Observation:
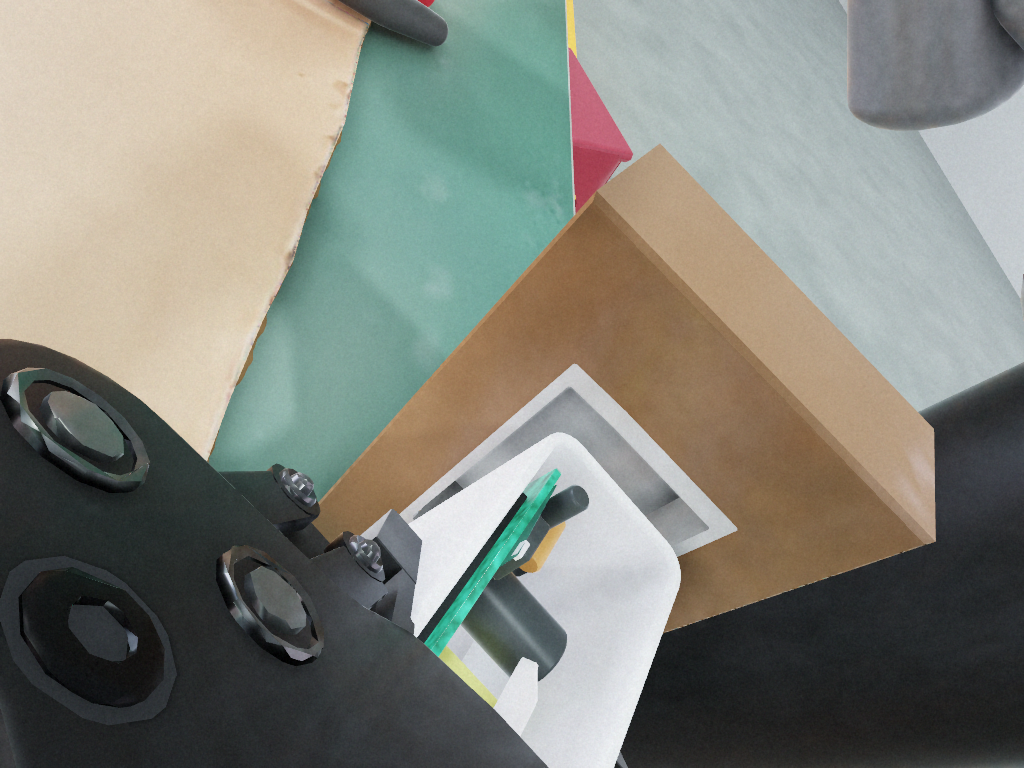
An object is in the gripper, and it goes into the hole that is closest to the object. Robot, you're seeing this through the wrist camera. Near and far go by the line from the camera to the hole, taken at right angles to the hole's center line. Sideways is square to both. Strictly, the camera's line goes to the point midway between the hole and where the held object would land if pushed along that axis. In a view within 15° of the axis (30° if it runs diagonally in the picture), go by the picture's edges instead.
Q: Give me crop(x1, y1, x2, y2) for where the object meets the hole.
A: crop(260, 178, 850, 768)
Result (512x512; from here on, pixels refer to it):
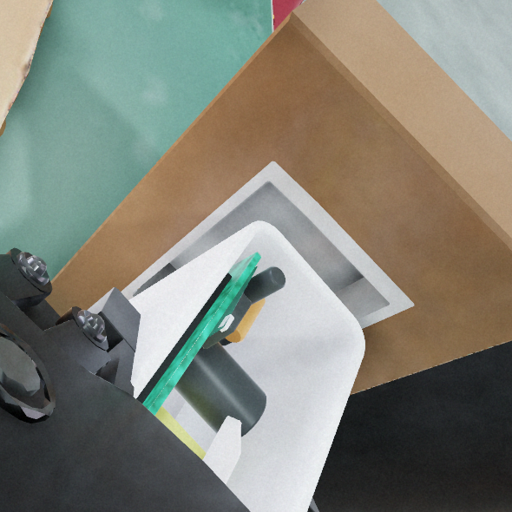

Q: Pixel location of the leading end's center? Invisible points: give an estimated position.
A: (222, 318)

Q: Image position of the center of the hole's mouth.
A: (240, 298)

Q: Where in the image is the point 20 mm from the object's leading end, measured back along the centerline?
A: (172, 393)

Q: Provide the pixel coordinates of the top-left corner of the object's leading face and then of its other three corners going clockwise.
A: (114, 311), (267, 215), (367, 329), (189, 392)

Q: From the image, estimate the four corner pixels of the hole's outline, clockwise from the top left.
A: (130, 294), (269, 178), (392, 303), (219, 383)

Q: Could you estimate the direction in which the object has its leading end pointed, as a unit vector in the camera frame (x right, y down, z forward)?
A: [0.45, -0.49, 0.75]

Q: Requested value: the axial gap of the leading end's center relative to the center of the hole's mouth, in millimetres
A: 4.7 mm

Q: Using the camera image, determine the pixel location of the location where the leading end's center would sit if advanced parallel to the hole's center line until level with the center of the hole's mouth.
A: (232, 304)

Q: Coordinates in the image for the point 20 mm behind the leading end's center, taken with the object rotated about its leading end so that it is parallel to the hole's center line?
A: (170, 393)

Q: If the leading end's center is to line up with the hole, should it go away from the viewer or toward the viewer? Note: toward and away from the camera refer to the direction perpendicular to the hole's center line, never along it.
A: toward

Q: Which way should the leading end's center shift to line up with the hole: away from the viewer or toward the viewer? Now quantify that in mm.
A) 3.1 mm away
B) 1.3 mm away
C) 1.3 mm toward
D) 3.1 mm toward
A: D

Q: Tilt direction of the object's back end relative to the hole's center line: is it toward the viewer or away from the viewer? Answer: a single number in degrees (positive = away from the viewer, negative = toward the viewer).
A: -1

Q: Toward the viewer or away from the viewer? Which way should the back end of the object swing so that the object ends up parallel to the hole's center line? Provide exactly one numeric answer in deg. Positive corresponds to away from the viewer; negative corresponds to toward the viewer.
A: 1

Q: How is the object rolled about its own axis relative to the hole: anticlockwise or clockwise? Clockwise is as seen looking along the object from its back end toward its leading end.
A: clockwise

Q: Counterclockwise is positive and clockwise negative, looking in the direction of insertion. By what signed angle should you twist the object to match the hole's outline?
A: +4°

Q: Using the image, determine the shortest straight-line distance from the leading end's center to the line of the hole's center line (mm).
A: 3.2 mm
